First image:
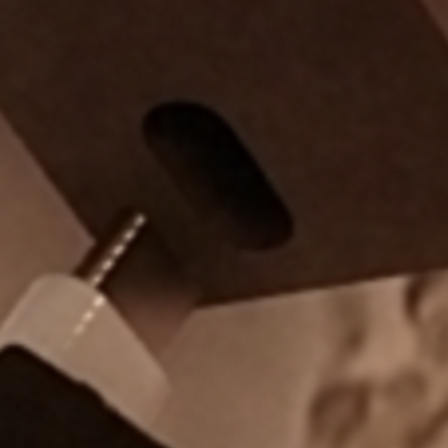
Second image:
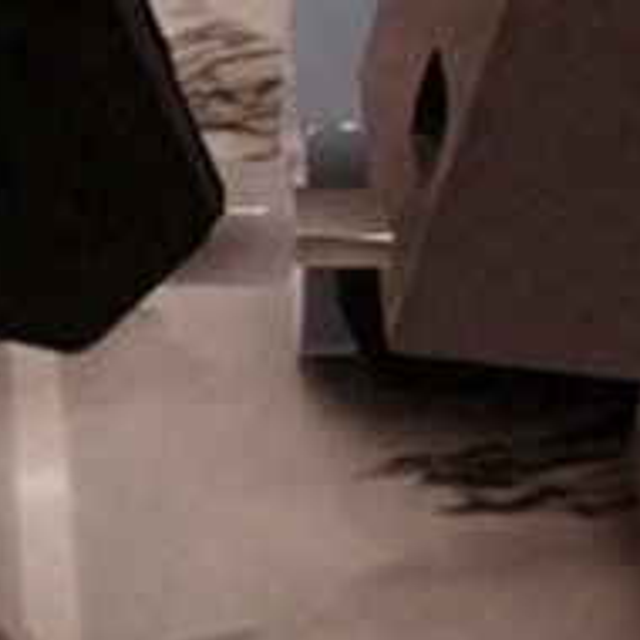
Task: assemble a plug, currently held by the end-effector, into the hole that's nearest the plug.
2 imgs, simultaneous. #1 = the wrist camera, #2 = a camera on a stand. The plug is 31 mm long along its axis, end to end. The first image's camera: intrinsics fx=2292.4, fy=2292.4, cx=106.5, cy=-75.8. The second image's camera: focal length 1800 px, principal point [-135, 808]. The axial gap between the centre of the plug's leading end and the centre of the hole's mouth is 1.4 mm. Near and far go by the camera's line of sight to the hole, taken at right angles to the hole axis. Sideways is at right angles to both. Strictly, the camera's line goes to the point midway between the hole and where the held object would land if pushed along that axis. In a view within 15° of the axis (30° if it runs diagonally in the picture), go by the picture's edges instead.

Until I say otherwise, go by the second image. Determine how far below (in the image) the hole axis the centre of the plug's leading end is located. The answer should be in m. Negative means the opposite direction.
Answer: 0.0076
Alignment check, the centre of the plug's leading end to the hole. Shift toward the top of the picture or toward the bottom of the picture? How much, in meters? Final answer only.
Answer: 0.0076 m up
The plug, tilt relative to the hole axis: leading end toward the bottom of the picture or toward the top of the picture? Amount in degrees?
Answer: 5° up
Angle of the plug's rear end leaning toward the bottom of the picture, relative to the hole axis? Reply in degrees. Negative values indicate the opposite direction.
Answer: 5
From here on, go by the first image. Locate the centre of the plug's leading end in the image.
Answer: [160, 253]
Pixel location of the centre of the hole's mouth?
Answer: [217, 177]
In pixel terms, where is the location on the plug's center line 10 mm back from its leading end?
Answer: [80, 370]
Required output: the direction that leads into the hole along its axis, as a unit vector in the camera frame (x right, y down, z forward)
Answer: [0.46, -0.57, 0.68]
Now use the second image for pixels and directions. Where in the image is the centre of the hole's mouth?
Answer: [429, 119]
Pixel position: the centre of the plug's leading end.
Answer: [386, 226]
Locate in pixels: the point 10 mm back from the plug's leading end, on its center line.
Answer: [249, 224]
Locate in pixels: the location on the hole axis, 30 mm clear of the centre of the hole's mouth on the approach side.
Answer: [15, 73]
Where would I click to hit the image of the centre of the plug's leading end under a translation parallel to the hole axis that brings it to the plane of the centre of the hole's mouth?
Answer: [406, 229]
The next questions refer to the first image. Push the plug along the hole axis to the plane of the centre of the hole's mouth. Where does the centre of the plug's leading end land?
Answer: [171, 238]
